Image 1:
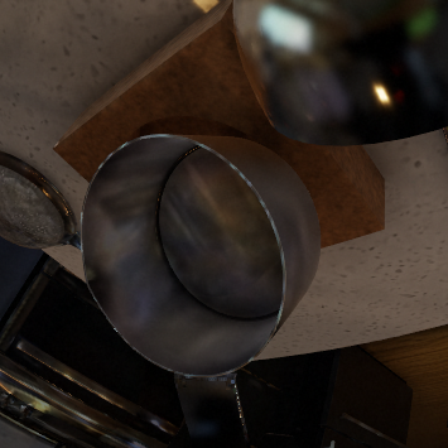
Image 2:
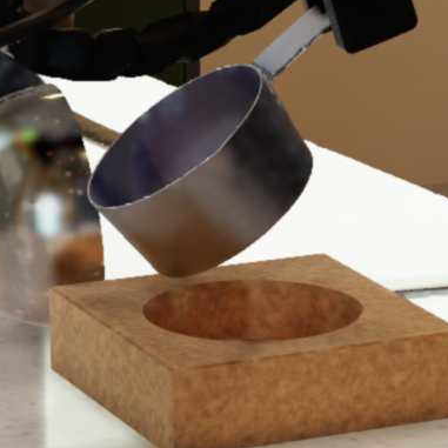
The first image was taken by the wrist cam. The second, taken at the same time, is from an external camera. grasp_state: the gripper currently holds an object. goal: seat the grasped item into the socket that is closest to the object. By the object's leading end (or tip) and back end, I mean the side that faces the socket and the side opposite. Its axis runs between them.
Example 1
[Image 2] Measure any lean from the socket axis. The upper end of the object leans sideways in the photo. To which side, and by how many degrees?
Left, 35°
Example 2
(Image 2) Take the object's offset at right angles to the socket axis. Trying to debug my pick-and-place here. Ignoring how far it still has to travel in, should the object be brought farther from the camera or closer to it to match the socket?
Closer
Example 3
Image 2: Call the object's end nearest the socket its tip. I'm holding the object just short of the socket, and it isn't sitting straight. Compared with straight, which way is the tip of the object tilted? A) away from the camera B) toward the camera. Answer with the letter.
A
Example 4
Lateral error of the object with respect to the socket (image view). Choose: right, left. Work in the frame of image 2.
Left
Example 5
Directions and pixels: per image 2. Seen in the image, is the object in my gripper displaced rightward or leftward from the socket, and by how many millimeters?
Leftward, 4.6 mm
